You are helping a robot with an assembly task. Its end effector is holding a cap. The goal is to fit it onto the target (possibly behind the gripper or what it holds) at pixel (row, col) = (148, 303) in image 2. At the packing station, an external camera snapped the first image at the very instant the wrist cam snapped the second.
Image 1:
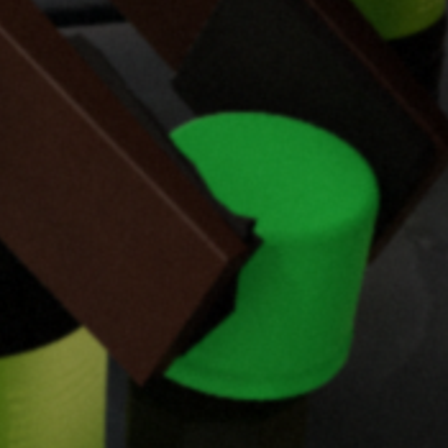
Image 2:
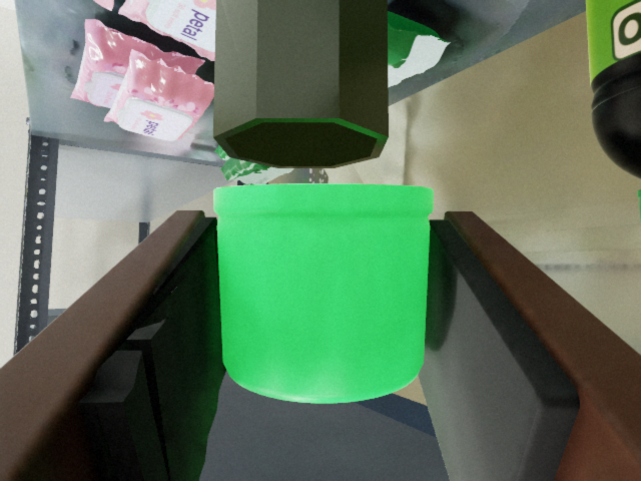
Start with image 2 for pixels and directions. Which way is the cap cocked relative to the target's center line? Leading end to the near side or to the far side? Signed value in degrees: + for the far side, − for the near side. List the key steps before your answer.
If it were straight, the cap would be seen about 79° from end-on
It's seen about 87° from end-on
Its rear end leans 87 - 79 = 8° to the far side, so its leading end points to the near side
So: -8
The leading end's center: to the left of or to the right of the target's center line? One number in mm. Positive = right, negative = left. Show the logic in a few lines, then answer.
Leading end at [323, 189], target at [303, 148]
Gap along the axis ≈ 6.0 mm
Pushed straight on, it lands at [323, 148]
Its miss has a component of 20.1 px right
Scale that way ≈ 6.99 px/mm
Offset = 20.1 / 6.99 = 2.9 mm
So: 2.9
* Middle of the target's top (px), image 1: [218, 374]
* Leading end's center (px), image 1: [233, 328]
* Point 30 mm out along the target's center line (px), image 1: [230, 173]
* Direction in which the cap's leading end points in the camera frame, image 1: [-0.07, 0.77, 0.64]
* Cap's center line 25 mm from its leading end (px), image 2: [323, 361]
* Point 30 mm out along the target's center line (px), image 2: [302, 362]
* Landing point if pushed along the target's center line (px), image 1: [231, 366]
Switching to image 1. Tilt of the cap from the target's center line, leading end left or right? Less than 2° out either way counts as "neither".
Left
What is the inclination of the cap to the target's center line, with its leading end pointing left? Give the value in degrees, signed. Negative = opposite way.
7
